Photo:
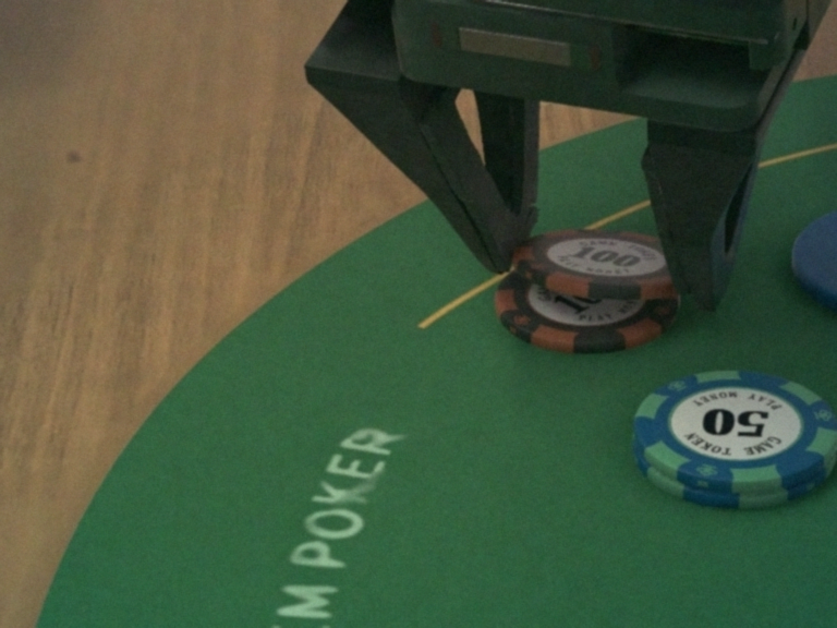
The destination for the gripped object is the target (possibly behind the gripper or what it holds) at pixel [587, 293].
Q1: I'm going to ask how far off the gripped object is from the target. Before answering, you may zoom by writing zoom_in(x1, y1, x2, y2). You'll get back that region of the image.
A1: zoom_in(350, 20, 770, 440)
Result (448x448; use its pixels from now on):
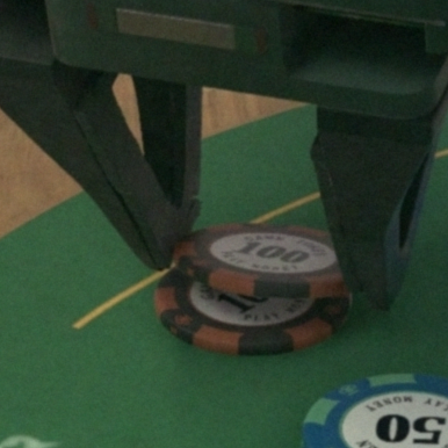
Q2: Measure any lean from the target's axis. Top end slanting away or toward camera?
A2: away
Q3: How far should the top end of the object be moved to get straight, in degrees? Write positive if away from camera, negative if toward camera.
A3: -12°
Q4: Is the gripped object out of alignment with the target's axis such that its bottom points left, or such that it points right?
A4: left
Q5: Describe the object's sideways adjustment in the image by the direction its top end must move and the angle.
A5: Left, 5°
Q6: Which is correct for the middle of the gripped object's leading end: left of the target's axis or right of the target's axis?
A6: right
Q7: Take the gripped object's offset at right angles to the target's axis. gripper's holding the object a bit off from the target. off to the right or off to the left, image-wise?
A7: to the right
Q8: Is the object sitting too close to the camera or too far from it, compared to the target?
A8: Too close
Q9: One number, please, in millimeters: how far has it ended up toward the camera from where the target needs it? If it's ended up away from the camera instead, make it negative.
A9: +1.5 mm
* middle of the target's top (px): (252, 291)
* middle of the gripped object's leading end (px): (272, 267)
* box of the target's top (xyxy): [156, 243, 351, 343]
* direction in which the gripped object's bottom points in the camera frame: [-0.05, 0.94, 0.33]
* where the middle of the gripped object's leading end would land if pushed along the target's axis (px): (272, 295)
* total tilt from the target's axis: 13 degrees
